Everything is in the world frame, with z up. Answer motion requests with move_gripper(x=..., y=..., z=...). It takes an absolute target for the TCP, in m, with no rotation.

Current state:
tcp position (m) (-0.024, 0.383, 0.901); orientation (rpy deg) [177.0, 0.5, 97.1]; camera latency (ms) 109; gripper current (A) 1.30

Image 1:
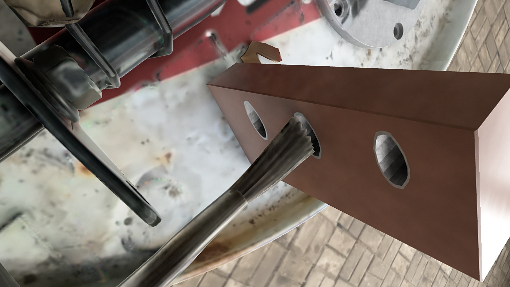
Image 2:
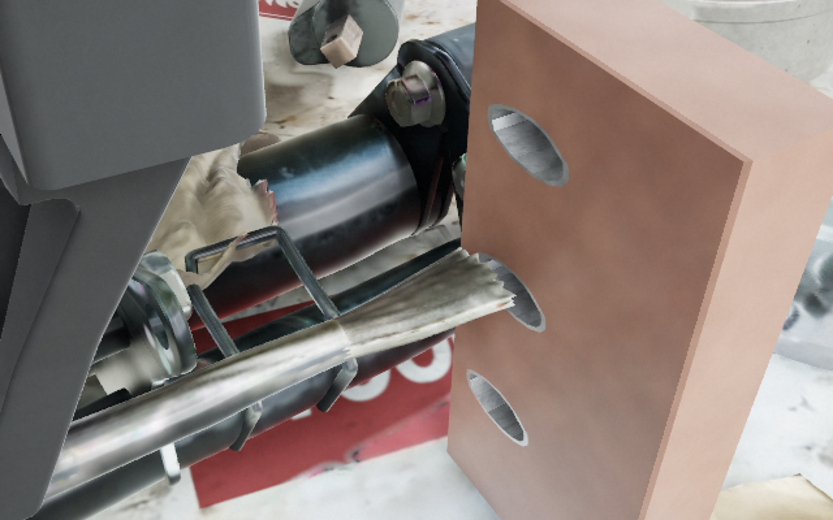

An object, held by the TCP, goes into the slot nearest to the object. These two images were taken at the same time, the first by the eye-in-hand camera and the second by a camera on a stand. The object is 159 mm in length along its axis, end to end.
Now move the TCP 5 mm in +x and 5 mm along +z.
move_gripper(x=-0.019, y=0.383, z=0.906)
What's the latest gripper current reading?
1.30 A
